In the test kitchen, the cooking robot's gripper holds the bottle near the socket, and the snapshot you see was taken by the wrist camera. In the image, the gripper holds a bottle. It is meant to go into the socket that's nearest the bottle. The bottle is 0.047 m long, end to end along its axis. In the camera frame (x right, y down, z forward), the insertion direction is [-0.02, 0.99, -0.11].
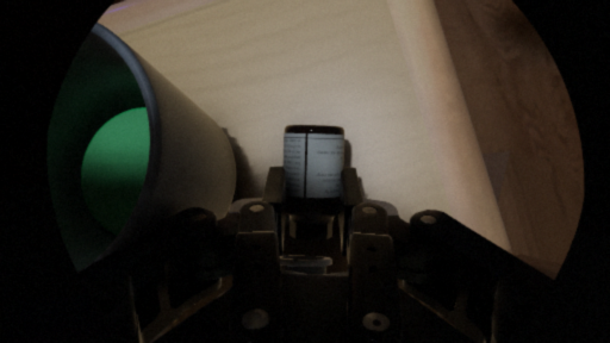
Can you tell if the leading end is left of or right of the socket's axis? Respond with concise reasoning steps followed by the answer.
Leading end at (310, 236), socket at (303, 257)
Gap along the axis ≈ 9.2 mm
Pushed straight in, it lands at (310, 257)
Its miss has a component of 7.3 px right
Scale that way ≈ 2.33 px/mm
Offset = 7.3 / 2.33 = 3.1 mm
So: Right
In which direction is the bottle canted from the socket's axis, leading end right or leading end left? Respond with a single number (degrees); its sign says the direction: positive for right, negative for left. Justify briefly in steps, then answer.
Leading end at (310, 236)
30 mm back along its center line: (313, 166)
If it were straight, that would be at (312, 166)
The difference has a component of 0.6 px right
At about 2.31 px/mm, that's 0.6 / 2.31 = 0.3 mm
Its rear end leans asin(0.3 / 30) = 1° that way, so its leading end points left
So: -1
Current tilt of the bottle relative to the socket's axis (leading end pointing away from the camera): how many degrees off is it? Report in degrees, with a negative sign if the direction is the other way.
11
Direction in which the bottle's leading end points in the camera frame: [-0.03, 1.00, 0.07]
